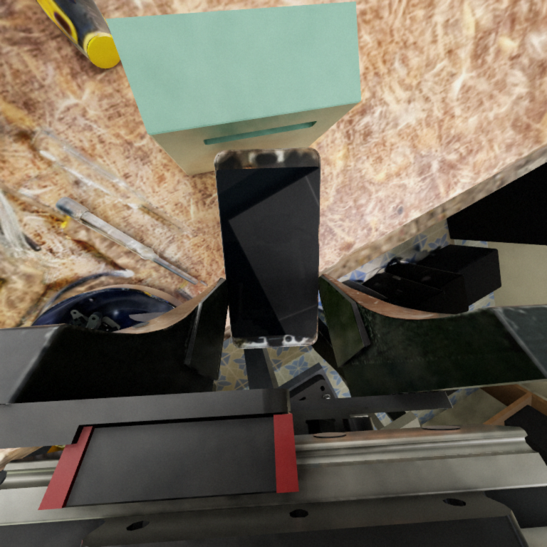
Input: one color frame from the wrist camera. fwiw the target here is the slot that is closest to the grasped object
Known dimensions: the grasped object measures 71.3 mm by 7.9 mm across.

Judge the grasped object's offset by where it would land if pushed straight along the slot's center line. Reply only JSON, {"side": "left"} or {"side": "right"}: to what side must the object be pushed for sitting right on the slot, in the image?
{"side": "left"}

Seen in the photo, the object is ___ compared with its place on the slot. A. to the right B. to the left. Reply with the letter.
A

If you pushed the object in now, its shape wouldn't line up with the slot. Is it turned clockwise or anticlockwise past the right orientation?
It's turned anticlockwise past it.

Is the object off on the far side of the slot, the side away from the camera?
Yes

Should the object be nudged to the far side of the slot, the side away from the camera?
No

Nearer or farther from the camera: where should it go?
nearer

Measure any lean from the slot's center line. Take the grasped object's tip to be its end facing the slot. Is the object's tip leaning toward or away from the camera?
It's leaning away from the camera.

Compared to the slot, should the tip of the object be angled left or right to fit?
Left.
